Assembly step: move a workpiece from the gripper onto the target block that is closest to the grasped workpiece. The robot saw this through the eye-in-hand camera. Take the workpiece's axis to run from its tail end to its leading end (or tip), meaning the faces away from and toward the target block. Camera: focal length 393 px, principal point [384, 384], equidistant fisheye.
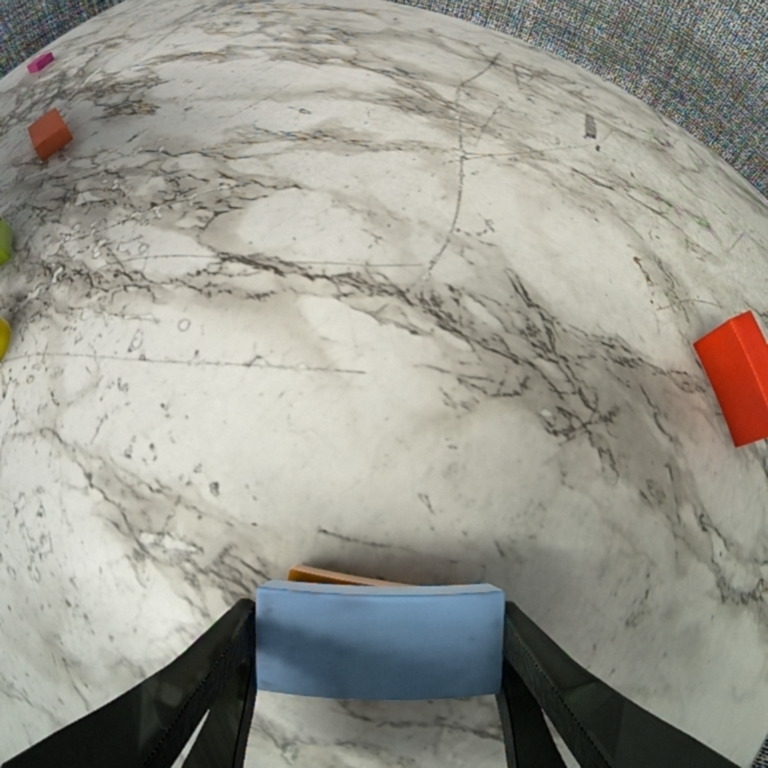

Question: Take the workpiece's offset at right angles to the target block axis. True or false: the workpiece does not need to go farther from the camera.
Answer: False

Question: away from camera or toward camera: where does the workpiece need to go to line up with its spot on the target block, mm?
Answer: away from camera, 1.7 mm

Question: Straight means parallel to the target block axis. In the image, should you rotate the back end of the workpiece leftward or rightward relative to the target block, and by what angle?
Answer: Rightward, 4°

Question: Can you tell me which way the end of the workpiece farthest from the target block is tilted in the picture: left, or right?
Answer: Left

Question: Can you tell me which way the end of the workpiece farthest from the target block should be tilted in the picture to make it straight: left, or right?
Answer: Right

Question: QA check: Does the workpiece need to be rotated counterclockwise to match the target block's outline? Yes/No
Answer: No

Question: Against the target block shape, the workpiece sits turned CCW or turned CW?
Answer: CCW

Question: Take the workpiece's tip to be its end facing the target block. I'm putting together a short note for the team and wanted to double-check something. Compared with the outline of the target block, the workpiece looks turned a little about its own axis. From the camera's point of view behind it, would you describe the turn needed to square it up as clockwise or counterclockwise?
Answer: Clockwise
